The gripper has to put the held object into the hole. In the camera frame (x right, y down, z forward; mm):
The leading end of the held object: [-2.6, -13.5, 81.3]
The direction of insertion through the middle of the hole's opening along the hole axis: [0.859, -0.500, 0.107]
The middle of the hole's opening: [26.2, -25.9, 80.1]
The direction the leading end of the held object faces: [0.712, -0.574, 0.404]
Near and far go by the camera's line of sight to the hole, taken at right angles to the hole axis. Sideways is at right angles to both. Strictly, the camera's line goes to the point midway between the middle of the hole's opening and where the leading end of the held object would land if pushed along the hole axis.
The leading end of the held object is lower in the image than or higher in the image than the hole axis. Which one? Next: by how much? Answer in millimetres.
Higher, 3.1 mm
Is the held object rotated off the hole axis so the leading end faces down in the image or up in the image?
Up
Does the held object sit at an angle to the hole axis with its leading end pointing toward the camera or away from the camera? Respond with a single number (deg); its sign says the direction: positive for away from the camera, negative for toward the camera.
+19
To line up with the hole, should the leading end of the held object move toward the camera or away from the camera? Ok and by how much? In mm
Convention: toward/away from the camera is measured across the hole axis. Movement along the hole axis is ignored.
Toward, 5.0 mm
